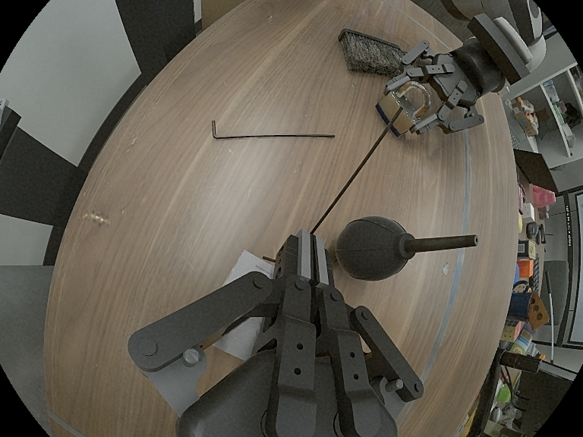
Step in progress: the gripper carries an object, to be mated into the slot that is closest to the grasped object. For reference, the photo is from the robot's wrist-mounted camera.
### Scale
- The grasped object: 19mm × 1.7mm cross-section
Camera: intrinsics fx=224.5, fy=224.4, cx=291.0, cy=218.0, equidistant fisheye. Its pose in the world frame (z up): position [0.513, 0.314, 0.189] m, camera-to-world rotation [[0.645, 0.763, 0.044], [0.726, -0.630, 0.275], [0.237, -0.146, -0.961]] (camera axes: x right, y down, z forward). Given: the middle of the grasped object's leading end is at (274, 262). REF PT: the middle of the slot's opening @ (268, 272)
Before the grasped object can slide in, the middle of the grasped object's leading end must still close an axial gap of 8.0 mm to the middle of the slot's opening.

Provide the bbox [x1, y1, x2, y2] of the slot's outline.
[255, 264, 281, 280]
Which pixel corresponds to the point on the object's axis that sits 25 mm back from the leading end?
(292, 237)
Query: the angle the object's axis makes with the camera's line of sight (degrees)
47
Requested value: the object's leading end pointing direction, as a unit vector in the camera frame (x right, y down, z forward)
[-0.47, 0.71, 0.52]
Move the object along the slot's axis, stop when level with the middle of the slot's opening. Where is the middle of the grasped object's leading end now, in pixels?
(268, 270)
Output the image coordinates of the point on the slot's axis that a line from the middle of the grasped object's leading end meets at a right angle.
(274, 264)
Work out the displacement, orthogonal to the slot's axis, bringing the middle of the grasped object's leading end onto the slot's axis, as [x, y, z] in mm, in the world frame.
[0.4, -1.2, 2.0]
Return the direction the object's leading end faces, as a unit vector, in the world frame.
[0.26, -0.64, -0.72]
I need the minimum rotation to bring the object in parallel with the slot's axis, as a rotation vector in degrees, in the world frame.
[-13, -3, -2]
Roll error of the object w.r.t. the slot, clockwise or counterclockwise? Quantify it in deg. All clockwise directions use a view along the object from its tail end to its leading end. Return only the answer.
16 deg counterclockwise
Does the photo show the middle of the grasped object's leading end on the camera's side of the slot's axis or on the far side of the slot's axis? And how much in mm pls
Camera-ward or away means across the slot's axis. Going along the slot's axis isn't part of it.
2.4 mm to the far side
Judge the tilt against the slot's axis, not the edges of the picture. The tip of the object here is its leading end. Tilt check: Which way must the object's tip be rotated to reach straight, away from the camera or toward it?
The tip must be rotated 14° toward the camera.
